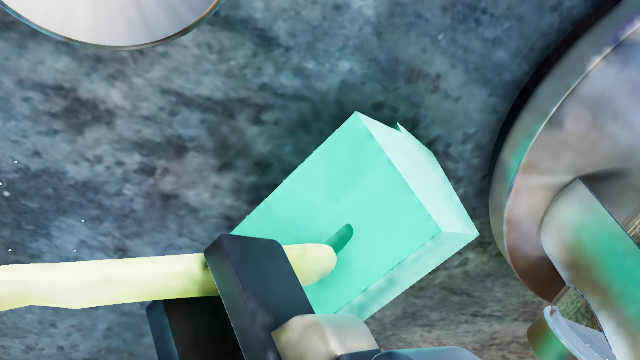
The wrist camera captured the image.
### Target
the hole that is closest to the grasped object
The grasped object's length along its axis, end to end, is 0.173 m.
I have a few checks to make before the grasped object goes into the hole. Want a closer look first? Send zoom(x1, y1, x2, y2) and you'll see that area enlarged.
zoom(70, 10, 420, 360)
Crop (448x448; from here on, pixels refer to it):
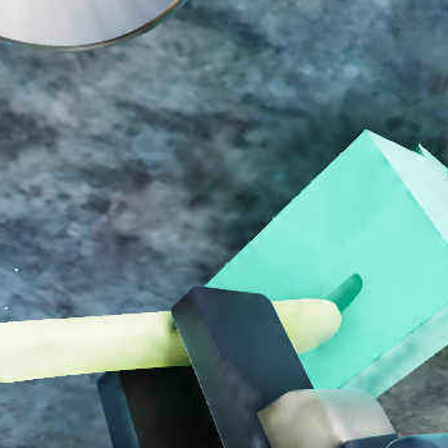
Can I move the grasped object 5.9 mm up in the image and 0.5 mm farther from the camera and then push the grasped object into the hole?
Not yet. Tilt the grasped object's rear end 3° closer to the camera, pivoting on its leading end. Then make that move, and guide it straight in.
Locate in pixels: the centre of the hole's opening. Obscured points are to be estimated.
(332, 306)
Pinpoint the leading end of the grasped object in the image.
(328, 329)
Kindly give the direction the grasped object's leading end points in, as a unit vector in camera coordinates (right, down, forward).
[0.60, 0.08, 0.79]
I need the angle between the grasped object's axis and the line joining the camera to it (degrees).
36°
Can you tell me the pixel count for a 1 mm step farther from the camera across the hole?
3.2
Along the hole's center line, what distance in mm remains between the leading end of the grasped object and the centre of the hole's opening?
2.9 mm
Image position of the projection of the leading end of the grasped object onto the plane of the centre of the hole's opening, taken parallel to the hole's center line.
(334, 329)
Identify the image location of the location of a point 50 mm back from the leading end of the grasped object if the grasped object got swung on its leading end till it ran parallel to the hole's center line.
(186, 336)
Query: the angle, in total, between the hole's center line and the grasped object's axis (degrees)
4°
